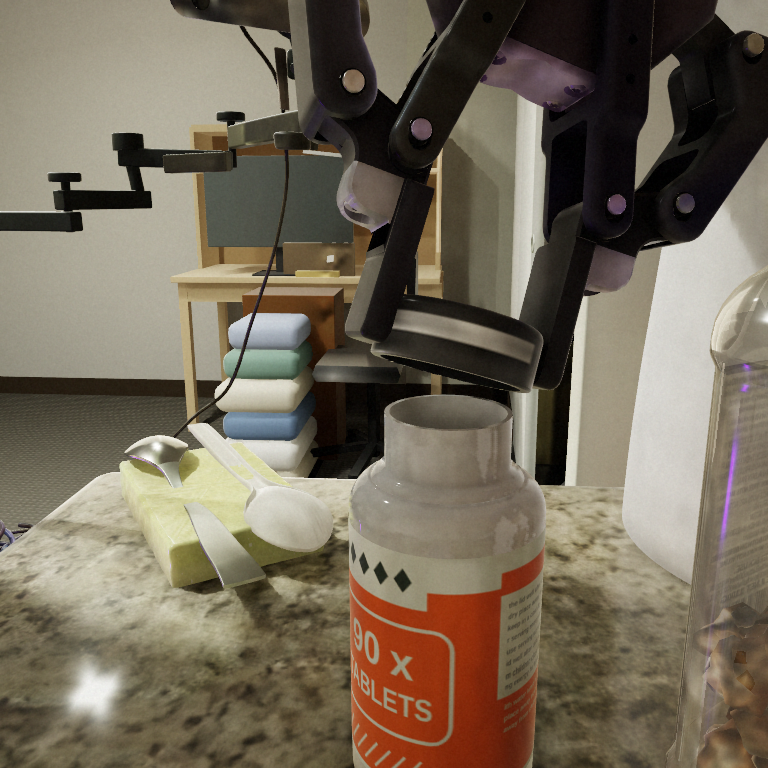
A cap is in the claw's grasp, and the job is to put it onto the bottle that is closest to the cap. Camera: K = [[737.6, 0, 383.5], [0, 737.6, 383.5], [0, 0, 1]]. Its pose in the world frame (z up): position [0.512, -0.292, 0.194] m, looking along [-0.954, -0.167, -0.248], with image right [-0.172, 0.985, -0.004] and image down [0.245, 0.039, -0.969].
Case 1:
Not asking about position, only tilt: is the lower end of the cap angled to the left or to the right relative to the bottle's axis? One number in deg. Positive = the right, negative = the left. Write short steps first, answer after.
Lower end at x=449, y=373
10 mm back along its center line: x=459, y=333
If it were straight, that would be at x=450, y=332
The difference has a component of 9.5 px to the right
At about 4.15 px/mm, that's 9.5 / 4.15 = 2.3 mm
Its top leans asin(2.3 / 10) = 13° that way, so its lower end points to the left
Final answer: -13

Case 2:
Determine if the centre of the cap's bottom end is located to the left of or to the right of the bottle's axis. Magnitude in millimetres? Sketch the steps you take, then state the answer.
Lower end at x=449, y=373, bottle at x=447, y=411
Gap along the axis ≈ 9.8 mm
Pushed straight on, it lands at x=448, y=411
Its miss has a component of 0.8 px to the right
Scale that way ≈ 4.06 px/mm
Offset = 0.8 / 4.06 = 0.2 mm
Final answer: 0.2 mm right

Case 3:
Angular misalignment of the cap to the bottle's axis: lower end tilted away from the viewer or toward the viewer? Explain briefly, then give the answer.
If it were straight, the cap would be seen about 77° from end-on
It's seen about 94° from end-on
Its top leans 94 - 77 = 17° away from the viewer, so its lower end points toward the viewer
Final answer: toward

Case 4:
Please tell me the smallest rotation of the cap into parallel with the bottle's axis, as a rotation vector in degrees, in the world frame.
[12, 18, 0]

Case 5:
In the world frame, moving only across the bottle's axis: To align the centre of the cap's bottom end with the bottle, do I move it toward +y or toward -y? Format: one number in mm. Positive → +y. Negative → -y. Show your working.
Move to the right ≈ -0.2 mm, along [-0.08, 1.00, 0.00]
Move away from the viewer ≈ 0.5 mm, along [-1.00, -0.08, 0.00]
y: -0.2 × 1.0 + 0.5 × -0.08 = -0.2 mm
Final answer: -0.2

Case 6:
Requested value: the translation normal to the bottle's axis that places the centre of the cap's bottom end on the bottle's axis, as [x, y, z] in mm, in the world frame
[-0.5, -0.2, 0.0]

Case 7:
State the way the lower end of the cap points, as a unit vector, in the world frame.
[0.31, -0.20, -0.93]
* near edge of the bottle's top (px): x=447, y=431
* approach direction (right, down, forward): [0.00, 0.97, 0.25]
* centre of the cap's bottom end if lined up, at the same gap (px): x=448, y=372
